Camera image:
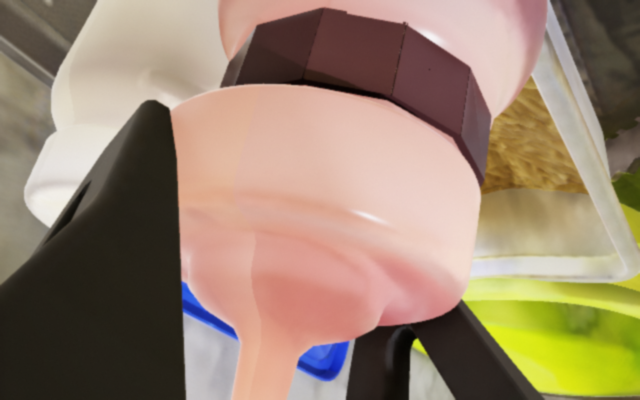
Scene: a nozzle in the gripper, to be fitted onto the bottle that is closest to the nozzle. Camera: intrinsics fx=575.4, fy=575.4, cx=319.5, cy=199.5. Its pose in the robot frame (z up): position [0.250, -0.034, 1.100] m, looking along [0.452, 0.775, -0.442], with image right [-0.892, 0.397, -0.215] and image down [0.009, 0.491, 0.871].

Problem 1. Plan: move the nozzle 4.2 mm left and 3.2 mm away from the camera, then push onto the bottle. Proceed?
No. That move goes the wrong way. Move the nozzle 4.2 mm right and 3.2 mm away from the camera. Then push it straight on.
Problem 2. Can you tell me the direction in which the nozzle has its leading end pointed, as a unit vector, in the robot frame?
[0.01, -0.01, -1.00]
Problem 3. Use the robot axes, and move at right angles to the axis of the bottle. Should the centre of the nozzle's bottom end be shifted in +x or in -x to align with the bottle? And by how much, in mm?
-x, 2.0 mm
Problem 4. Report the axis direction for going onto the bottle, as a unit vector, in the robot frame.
[0.00, 0.00, -1.00]
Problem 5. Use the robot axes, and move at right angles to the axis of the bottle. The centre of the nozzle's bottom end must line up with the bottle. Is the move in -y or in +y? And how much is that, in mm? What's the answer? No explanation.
+y, 4.9 mm
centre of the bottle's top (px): (339, 171)
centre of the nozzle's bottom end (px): (312, 183)
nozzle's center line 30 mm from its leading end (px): (271, 356)
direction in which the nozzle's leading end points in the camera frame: [0.20, -0.88, 0.44]
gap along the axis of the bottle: 5.3 mm
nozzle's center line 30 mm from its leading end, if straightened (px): (267, 355)
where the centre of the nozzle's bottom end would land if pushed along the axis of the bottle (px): (318, 157)
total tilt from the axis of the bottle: 1.1°
